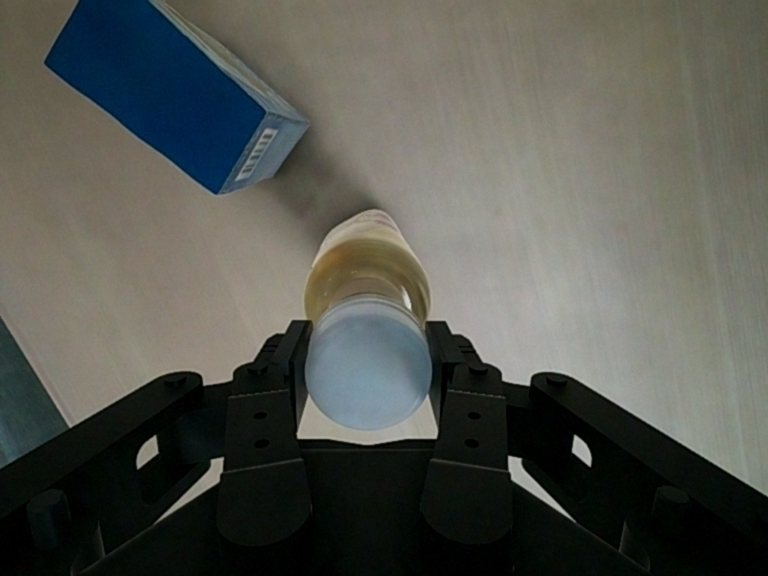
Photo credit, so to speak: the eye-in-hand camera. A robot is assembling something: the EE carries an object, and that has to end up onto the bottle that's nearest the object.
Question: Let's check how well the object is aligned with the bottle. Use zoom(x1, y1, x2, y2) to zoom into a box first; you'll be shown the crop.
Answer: zoom(290, 250, 470, 430)
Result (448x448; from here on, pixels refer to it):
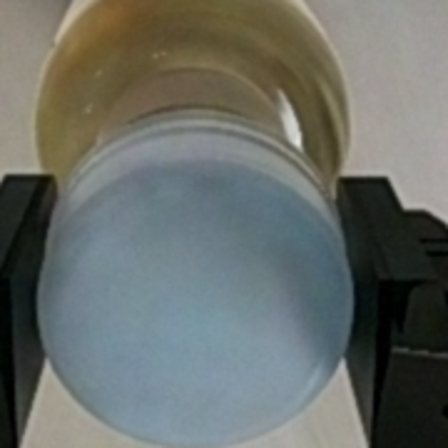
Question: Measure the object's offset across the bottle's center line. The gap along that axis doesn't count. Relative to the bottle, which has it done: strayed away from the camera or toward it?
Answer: toward
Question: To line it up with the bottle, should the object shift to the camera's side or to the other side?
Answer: the other side
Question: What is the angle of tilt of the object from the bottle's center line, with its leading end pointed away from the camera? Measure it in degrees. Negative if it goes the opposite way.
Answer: -2
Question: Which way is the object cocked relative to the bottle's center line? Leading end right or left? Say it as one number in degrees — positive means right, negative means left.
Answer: 0
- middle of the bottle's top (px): [193, 209]
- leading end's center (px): [195, 248]
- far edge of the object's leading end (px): [195, 378]
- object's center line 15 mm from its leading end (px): [196, 298]
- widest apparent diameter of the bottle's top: 221 px
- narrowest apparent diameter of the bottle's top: 206 px
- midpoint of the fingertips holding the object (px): [196, 254]
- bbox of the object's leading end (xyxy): [48, 108, 341, 378]
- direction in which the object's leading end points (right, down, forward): [-0.04, -0.29, 0.96]
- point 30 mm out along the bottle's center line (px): [193, 290]
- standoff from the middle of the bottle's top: 21 mm
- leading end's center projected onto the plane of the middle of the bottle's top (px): [195, 195]
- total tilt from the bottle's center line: 2 degrees
